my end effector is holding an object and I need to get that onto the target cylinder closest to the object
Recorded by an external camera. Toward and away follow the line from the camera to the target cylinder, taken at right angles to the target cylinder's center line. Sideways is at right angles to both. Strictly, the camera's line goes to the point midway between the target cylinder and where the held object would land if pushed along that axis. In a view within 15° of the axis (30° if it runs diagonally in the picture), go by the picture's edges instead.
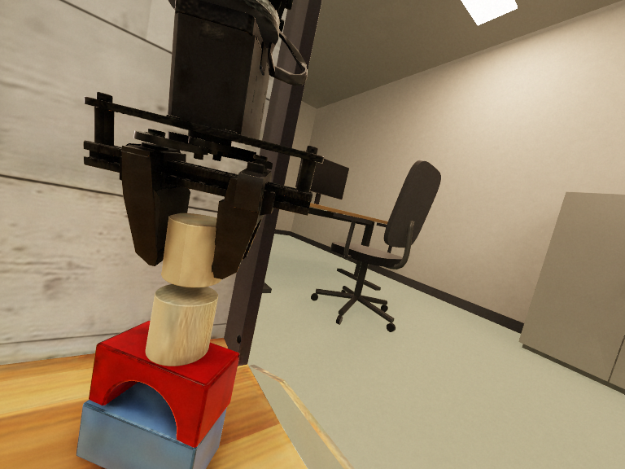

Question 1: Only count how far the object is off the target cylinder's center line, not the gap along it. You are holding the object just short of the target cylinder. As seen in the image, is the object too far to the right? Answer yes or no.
Yes
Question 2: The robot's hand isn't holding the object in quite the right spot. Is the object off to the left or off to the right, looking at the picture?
It's off to the right.
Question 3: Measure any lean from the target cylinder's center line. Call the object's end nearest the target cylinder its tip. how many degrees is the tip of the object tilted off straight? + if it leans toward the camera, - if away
-4.7°
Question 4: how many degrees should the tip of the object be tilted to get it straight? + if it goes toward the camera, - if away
+4.7°
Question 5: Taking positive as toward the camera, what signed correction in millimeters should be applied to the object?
+4.9 mm
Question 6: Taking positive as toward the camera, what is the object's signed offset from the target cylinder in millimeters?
-4.9 mm
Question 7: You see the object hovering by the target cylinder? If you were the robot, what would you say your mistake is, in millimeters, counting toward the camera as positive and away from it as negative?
-4.9 mm
